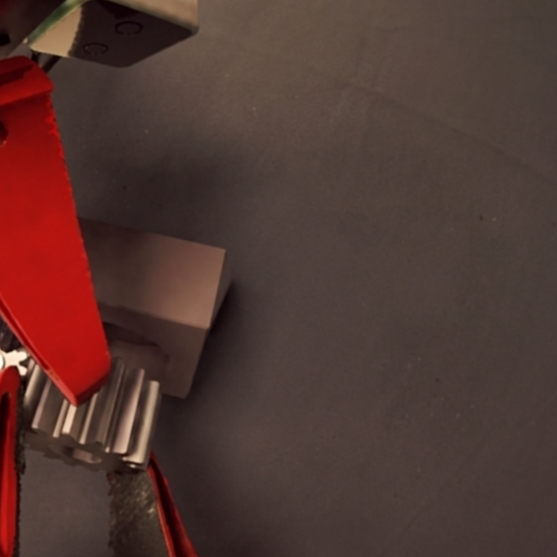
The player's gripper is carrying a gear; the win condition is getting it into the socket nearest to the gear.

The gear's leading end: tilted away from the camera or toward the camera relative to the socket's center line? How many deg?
4 deg away
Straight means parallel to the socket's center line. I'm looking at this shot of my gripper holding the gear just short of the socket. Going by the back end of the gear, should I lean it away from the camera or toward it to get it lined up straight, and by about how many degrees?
Away from the camera, 4°
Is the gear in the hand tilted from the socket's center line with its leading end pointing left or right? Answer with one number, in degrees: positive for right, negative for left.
-3
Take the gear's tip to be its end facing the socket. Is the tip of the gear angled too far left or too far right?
Too far left
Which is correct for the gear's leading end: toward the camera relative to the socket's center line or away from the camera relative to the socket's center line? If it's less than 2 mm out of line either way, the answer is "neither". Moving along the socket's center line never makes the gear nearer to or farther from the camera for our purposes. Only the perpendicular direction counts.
Toward
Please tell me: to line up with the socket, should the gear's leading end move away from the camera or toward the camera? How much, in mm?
20.3 mm away
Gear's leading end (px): [95, 379]
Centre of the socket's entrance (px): [113, 351]
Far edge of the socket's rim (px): [106, 370]
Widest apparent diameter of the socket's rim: 119 px
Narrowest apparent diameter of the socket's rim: 46 px
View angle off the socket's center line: 67 deg
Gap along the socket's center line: 19.6 mm
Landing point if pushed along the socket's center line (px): [114, 327]
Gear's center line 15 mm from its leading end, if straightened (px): [80, 422]
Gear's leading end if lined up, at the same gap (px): [97, 398]
